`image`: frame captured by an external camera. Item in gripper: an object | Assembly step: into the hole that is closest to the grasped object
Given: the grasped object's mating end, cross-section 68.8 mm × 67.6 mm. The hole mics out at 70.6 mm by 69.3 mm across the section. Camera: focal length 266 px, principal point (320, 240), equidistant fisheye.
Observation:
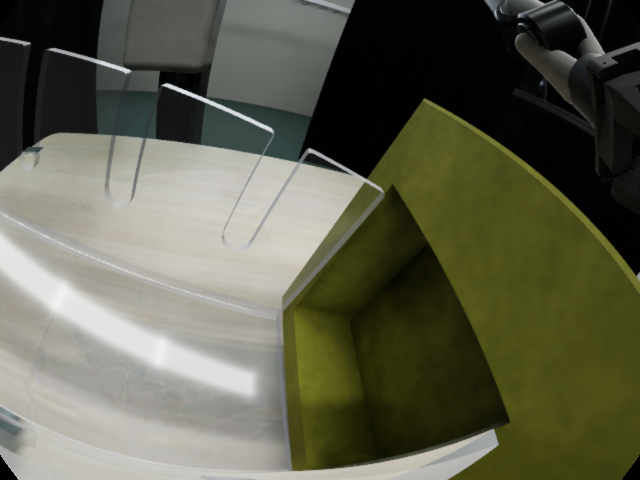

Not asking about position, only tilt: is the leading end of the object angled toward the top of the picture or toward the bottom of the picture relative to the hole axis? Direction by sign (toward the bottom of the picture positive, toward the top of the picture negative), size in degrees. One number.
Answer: +1
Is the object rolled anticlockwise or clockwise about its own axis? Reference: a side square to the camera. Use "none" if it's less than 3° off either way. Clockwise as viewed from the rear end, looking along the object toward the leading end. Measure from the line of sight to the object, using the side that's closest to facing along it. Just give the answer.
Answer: anticlockwise
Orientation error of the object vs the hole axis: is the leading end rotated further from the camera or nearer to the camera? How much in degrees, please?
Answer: 4° further
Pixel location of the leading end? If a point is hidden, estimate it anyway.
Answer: (335, 354)
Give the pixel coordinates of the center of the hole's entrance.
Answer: (351, 344)
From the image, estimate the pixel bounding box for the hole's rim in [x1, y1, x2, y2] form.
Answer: [293, 183, 510, 470]
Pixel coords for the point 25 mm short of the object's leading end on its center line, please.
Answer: (247, 340)
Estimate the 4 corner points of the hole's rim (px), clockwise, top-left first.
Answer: (392, 183), (510, 422), (307, 470), (293, 308)
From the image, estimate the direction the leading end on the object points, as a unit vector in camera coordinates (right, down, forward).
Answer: [0.83, 0.33, 0.45]
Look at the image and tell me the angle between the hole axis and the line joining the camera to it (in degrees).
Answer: 55
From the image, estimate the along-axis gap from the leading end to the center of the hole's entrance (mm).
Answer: 6
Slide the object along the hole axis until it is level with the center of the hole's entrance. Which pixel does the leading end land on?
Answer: (352, 355)
